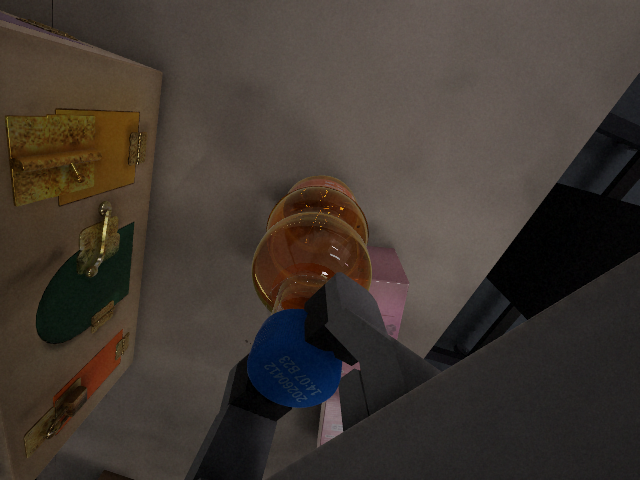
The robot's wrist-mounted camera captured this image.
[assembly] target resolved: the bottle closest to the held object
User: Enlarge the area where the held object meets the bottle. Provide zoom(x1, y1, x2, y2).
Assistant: zoom(220, 240, 380, 400)
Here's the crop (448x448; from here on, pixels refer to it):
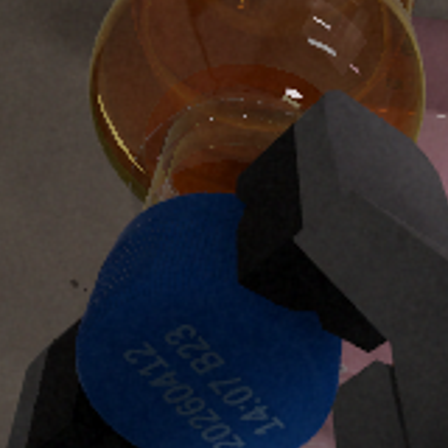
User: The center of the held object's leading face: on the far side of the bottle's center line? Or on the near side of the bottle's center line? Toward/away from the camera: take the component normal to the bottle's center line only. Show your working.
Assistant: Leading end at [225, 285], bottle at [238, 211]
Gap along the axis ≈ 15.9 mm
Pushed straight on, it lands at [238, 200]
Its miss has a component of 11.1 px to the near side
Scale that way ≈ 5.87 px/mm
Offset = 11.1 / 5.87 = 1.9 mm
So: Near side
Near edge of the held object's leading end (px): [239, 190]
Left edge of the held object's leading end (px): [110, 263]
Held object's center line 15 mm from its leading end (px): [200, 393]
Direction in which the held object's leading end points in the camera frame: [0.11, -0.39, 0.91]
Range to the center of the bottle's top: 11.2 cm
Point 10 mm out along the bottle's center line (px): [230, 262]
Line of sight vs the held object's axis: 45 degrees
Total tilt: 3 degrees
